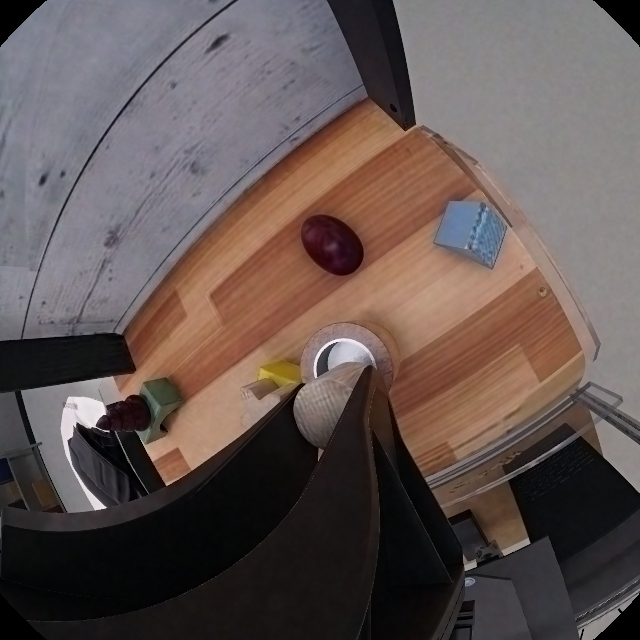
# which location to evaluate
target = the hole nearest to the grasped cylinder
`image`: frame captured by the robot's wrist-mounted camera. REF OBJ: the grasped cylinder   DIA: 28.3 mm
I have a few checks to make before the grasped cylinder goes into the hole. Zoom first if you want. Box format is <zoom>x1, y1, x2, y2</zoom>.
<zoom>260, 250, 440, 430</zoom>
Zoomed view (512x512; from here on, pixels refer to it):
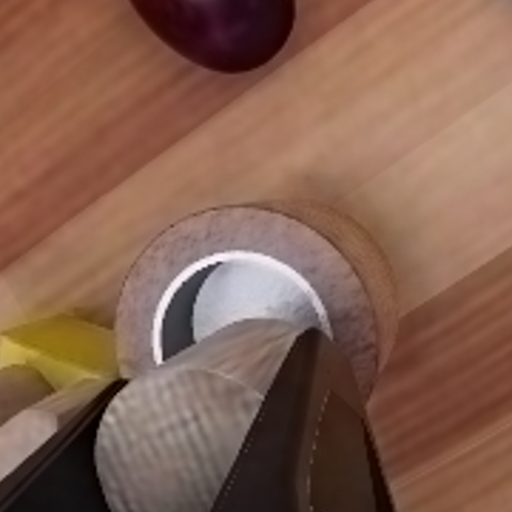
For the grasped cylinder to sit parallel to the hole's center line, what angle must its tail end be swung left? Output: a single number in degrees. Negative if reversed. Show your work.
Leading end at x=268, y=405
30 mm back along its center line: x=194, y=475
If it were straight, that would be at x=208, y=470
The difference has a component of 14.6 px left
At about 7.84 px/mm, that's 14.6 / 7.84 = 1.9 mm
Its tail end leans asin(1.9 / 30) = 4° that way, so its leading end points right
=> -4
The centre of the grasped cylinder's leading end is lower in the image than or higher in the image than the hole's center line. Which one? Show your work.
Leading end at x=268, y=405, hole at x=240, y=344
Gap along the axis ≈ 14.1 mm
Pushed straight in, it lands at x=288, y=383
Its miss has a component of 35.0 px down in the image
Scale that way ≈ 5.63 px/mm
Offset = 35.0 / 5.63 = 6.2 mm
=> Lower
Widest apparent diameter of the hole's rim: 170 px
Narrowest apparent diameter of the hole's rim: 160 px
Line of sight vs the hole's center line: 20°
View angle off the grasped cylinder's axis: 25°
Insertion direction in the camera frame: [0.35, -0.03, 0.94]
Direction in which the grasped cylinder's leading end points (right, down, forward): [0.41, -0.07, 0.91]
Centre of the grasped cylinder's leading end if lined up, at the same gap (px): x=215, y=362
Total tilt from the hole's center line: 4°
